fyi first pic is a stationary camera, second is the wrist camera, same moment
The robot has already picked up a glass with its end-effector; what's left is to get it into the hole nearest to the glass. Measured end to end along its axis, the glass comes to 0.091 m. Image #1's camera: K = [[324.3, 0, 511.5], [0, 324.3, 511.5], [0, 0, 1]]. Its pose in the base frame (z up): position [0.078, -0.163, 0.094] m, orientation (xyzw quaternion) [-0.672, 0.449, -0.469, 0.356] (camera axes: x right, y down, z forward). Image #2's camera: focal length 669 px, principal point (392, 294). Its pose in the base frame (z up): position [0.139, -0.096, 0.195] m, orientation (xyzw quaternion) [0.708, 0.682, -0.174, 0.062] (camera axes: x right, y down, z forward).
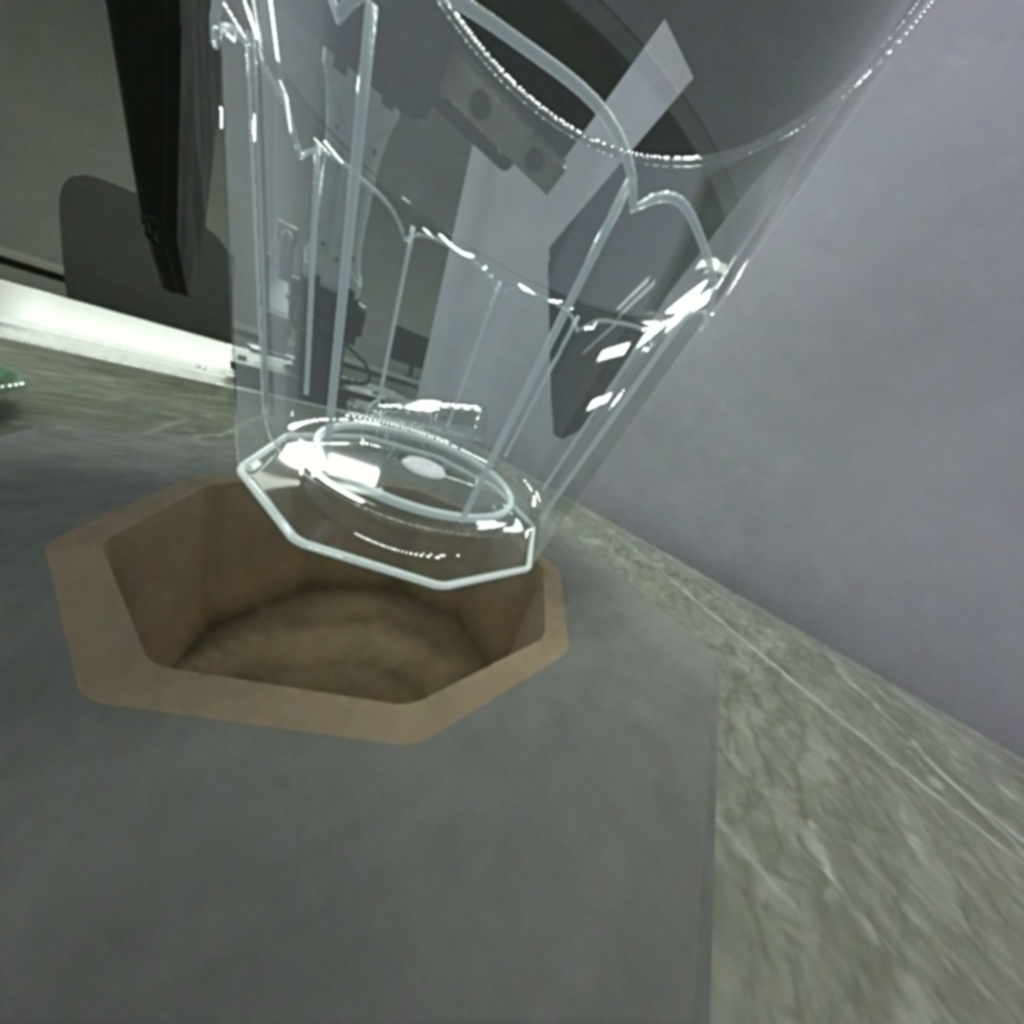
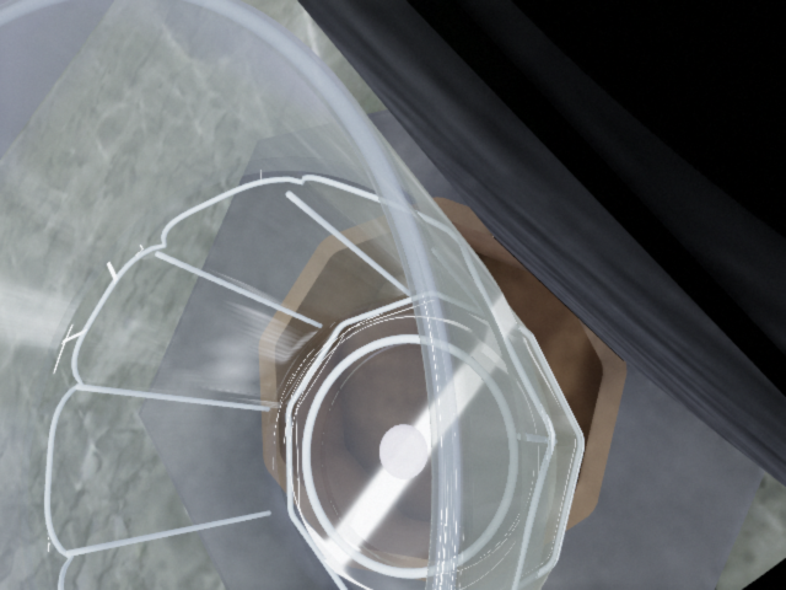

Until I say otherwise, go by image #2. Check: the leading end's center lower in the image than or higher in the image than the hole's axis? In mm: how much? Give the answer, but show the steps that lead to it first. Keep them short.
Leading end at (419, 451), hole at (422, 385)
Gap along the axis ≈ 6.4 mm
Pushed straight in, it lands at (429, 449)
Its miss has a component of 63.8 px down in the image
Scale that way ≈ 4.9 px/mm
Offset = 63.8 / 4.9 = 13.0 mm
=> 13.0 mm lower
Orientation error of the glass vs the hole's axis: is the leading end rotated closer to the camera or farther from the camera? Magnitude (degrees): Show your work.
Leading end at (419, 451)
50 mm back along its center line: (269, 454)
If it were straight, that would be at (304, 477)
The difference has a component of 35.9 px farther from the camera
At about 6.91 px/mm, that's 35.9 / 6.91 = 5.2 mm
Its tail end leans asin(5.2 / 50) = 6° that way, so its leading end points closer to the camera
=> 6° closer
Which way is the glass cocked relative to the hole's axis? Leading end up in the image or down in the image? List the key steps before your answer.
Leading end at (419, 451)
50 mm back along its center line: (269, 454)
If it were straight, that would be at (304, 477)
The difference has a component of 24.8 px up in the image
At about 7.97 px/mm, that's 24.8 / 7.97 = 3.1 mm
Its tail end leans asin(3.1 / 50) = 4° that way, so its leading end points down in the image
=> down
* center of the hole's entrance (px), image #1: (384, 542)
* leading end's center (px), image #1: (414, 497)
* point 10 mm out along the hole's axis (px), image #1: (394, 497)
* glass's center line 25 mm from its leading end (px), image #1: (449, 393)
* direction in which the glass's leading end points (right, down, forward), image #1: [-0.40, 0.84, 0.36]
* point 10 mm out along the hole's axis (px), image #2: (407, 384)
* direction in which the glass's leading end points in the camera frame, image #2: [0.43, 0.20, 0.88]
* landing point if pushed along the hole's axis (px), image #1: (408, 521)
